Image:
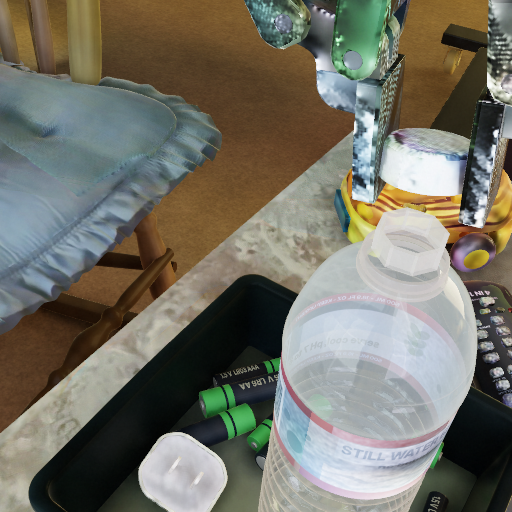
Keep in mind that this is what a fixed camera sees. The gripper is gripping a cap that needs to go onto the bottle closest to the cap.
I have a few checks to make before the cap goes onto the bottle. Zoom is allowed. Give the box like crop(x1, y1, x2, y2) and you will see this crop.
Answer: crop(330, 130, 510, 310)
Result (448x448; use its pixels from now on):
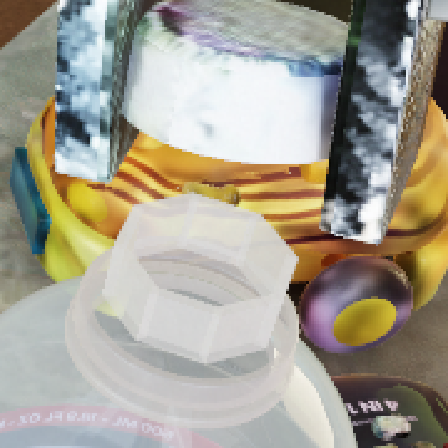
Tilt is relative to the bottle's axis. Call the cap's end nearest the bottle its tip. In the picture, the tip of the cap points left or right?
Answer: right
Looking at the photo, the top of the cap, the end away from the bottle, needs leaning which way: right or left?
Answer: right
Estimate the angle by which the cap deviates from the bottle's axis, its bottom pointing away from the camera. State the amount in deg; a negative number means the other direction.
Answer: -15
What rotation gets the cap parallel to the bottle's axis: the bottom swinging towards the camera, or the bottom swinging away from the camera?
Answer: away
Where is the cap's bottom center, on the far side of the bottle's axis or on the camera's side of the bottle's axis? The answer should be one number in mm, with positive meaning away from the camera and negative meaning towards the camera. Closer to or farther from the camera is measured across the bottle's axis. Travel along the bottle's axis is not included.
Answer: 6.9
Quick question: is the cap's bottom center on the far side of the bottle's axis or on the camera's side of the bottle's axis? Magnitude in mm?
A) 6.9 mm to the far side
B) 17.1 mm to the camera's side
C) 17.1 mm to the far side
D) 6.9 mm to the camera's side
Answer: A
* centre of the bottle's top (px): (206, 251)
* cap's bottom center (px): (237, 119)
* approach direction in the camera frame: [-0.08, 0.72, 0.69]
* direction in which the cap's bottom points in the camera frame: [-0.06, 0.88, 0.46]
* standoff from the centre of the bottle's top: 14.3 mm
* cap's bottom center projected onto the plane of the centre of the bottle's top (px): (208, 214)
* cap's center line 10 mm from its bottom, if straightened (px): (259, 46)
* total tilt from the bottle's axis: 16 degrees
